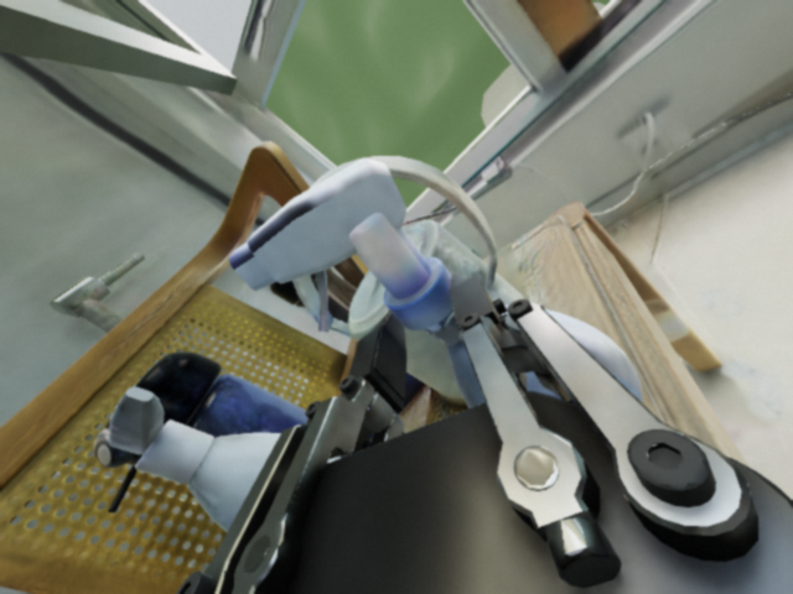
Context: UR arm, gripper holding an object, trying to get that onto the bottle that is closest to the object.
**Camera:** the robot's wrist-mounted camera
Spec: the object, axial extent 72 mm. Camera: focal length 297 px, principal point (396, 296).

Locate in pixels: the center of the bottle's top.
(441, 311)
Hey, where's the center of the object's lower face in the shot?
(428, 303)
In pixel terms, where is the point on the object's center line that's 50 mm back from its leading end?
(364, 222)
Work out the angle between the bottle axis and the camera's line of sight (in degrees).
61 degrees
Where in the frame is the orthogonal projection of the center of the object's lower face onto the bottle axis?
(424, 299)
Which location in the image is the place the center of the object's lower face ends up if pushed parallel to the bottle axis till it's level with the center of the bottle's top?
(446, 316)
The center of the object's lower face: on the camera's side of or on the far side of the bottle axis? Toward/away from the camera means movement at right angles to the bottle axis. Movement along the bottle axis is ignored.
Camera's side
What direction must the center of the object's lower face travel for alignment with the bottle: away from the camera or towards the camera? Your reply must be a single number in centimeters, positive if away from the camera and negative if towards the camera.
+0.69
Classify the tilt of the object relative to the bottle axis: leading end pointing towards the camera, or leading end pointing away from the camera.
Away
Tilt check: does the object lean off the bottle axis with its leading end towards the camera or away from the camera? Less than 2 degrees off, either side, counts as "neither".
Away
